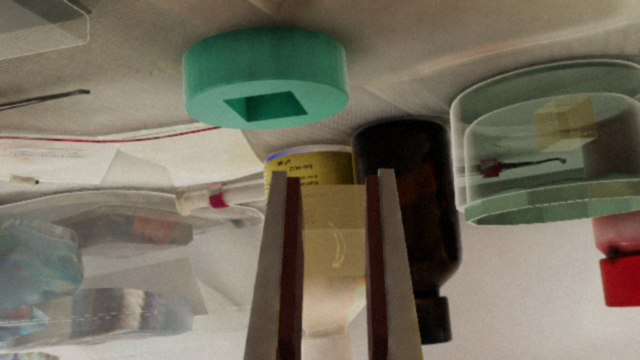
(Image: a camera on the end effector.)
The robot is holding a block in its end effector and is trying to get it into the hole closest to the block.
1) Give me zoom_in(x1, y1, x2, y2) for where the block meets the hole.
zoom_in(110, 20, 450, 360)
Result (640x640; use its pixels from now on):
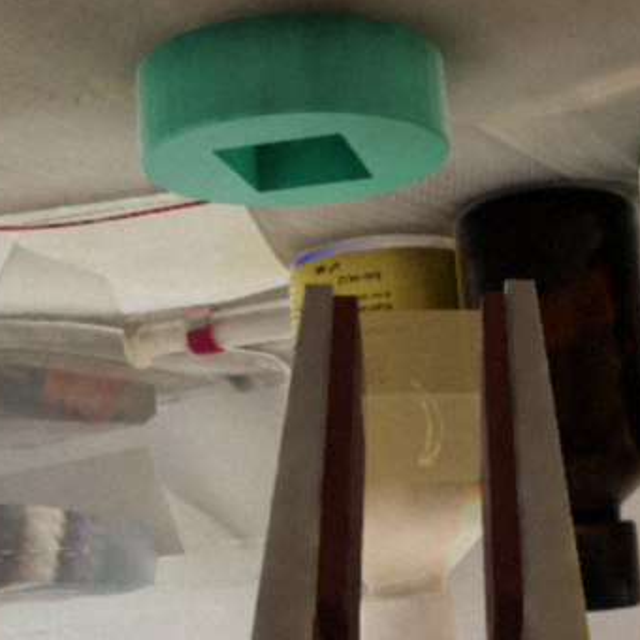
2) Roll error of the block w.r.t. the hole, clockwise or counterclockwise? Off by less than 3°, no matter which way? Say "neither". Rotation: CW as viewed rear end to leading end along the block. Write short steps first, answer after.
Across its leading end, its midline runs from [362, 356] to [479, 355]
Matched to the hole, that would run from [363, 363] to [479, 348]
So it's rolled about 11° clockwise
Answer: clockwise
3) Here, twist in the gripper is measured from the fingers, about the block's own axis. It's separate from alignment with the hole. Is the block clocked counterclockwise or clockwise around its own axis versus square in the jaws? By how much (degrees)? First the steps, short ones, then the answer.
Across its leading end, its midline runs from [362, 356] to [479, 355]
Square in the fingers, that would run from [362, 357] to [479, 355]
So it's rolled about 1° clockwise
Answer: clockwise, 1°
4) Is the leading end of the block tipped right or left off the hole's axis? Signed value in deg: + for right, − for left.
+5
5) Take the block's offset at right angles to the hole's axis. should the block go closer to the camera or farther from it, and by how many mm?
farther from the camera, 5.2 mm
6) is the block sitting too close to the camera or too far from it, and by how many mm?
too close to the camera, 5.2 mm
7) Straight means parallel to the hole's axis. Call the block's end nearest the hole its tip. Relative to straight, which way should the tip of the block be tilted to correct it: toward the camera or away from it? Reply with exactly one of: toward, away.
toward
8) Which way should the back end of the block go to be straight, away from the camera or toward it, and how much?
Away from the camera, 29 degrees.
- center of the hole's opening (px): [296, 165]
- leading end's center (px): [420, 356]
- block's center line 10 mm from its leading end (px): [421, 415]
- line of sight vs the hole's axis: 73°
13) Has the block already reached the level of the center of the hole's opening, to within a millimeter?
no
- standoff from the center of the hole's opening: 30.5 mm
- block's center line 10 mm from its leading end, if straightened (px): [426, 427]
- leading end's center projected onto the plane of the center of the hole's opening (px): [403, 146]
